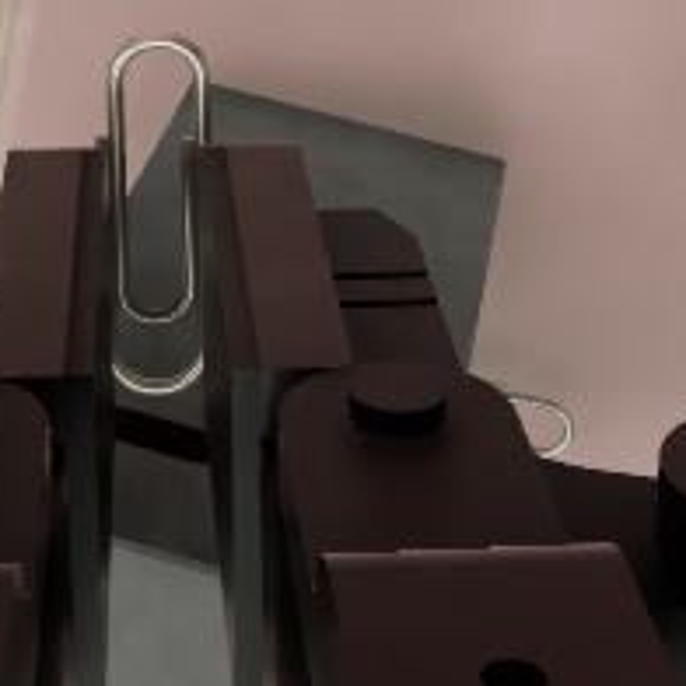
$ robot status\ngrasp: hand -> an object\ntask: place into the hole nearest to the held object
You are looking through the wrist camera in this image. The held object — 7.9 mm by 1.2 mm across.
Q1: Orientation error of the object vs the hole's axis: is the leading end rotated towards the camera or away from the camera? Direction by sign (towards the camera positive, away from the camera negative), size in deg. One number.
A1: -3
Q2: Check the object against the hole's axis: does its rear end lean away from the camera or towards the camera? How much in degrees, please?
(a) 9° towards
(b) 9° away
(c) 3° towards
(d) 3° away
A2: c
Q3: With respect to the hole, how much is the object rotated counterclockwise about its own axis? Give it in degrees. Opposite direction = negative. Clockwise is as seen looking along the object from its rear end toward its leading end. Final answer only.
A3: 16
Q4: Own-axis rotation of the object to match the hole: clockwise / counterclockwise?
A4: Clockwise
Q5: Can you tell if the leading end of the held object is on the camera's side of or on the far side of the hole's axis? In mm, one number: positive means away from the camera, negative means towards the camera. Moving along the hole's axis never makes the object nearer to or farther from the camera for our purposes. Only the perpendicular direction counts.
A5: -5.2
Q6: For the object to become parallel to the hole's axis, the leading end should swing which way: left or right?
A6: Left
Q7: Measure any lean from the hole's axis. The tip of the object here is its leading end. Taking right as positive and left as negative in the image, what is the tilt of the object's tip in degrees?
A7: 11°
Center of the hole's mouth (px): (141, 430)
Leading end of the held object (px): (159, 394)
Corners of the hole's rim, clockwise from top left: (76, 394), (220, 435), (209, 466), (61, 424)
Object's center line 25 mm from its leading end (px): (151, 80)
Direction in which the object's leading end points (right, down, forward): [0.02, 0.92, 0.39]
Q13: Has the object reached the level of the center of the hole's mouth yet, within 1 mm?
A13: No
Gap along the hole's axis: 6.4 mm
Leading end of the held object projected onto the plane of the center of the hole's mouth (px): (142, 469)
